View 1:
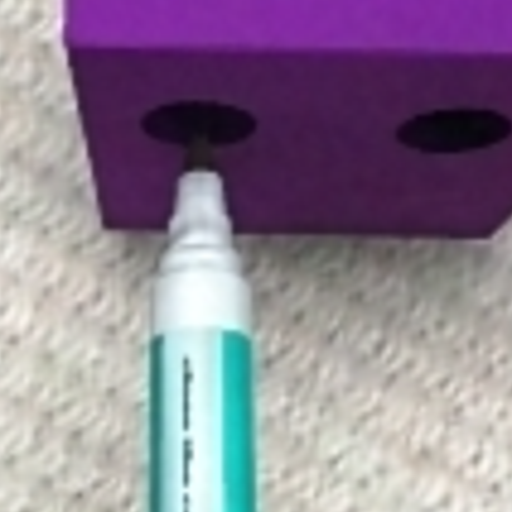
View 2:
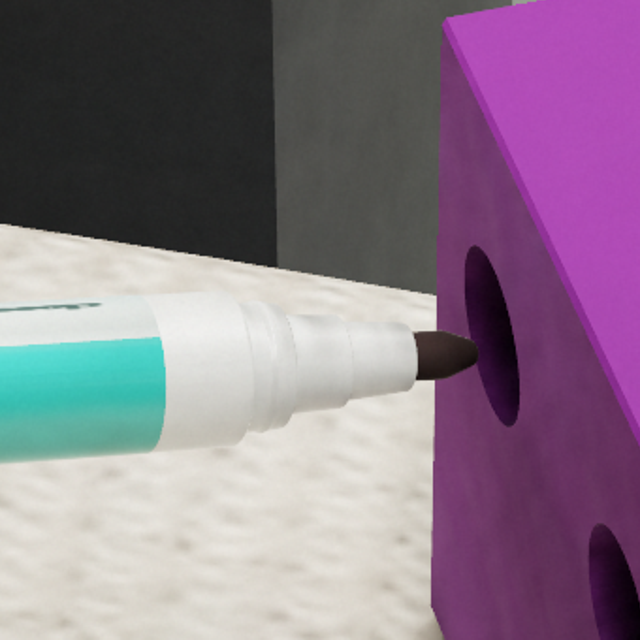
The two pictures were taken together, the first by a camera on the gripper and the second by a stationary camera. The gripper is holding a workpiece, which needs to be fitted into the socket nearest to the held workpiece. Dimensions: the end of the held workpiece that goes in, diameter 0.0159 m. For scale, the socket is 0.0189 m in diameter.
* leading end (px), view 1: [199, 139]
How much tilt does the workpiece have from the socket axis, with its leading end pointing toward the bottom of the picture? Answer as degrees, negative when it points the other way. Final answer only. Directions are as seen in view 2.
7
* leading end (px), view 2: [476, 352]
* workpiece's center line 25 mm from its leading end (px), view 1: [200, 280]
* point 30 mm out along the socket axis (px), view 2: [208, 393]
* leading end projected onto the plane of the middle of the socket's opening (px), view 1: [200, 129]
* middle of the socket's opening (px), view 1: [199, 125]
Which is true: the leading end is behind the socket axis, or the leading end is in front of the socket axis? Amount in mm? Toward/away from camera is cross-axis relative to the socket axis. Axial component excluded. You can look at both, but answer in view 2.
behind, 1.1 mm
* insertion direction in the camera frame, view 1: [0.01, -1.00, 0.05]
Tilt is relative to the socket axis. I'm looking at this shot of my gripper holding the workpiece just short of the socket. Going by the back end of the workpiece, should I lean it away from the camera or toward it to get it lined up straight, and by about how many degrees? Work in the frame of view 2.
Away from the camera, 8°
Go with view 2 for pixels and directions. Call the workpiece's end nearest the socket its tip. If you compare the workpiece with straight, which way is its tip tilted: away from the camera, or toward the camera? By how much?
Away from the camera, 8 degrees
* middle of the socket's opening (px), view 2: [491, 336]
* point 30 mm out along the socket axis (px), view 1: [196, 308]
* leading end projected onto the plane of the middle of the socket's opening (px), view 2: [491, 349]
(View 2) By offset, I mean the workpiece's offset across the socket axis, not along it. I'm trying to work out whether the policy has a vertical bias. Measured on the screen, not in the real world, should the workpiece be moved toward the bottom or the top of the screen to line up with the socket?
Top
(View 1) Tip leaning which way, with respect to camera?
Away from the camera.
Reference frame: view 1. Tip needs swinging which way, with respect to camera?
Toward the camera.
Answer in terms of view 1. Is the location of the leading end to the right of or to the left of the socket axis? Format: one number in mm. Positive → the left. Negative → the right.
-0.1
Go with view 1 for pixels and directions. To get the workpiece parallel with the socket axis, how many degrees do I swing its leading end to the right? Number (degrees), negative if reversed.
1
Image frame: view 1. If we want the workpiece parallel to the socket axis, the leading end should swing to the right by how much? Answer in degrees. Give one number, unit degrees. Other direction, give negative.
1
